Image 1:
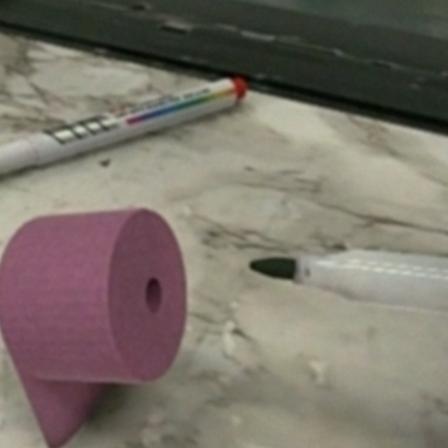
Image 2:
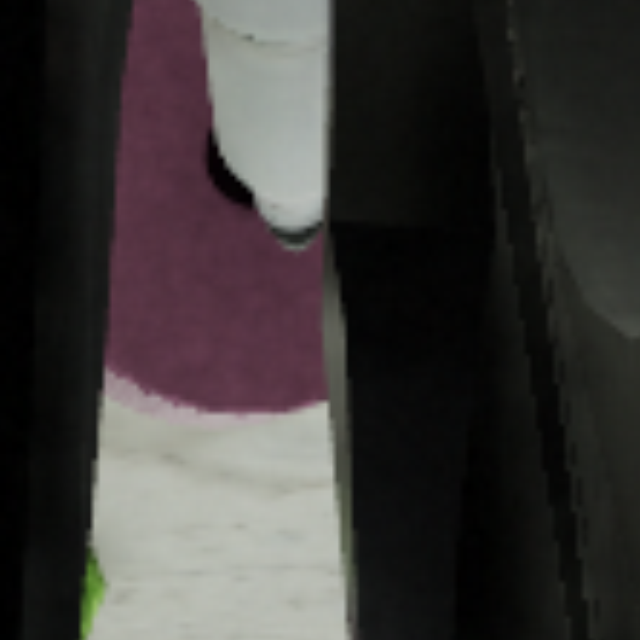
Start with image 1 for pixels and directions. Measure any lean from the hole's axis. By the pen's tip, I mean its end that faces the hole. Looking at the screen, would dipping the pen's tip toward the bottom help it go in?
Yes
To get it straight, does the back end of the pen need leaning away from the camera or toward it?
Toward the camera
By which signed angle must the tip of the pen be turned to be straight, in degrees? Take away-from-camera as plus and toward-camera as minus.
+17°
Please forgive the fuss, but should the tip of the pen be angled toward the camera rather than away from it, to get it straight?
No
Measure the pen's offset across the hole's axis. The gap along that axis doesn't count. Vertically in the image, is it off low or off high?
High
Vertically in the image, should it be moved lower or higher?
Lower
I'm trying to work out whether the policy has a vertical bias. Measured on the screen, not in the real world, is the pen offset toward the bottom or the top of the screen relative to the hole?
Top
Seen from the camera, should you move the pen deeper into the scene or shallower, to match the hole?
Deeper
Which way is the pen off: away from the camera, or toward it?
toward
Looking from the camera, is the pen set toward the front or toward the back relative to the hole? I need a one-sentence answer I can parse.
It is set toward the front.
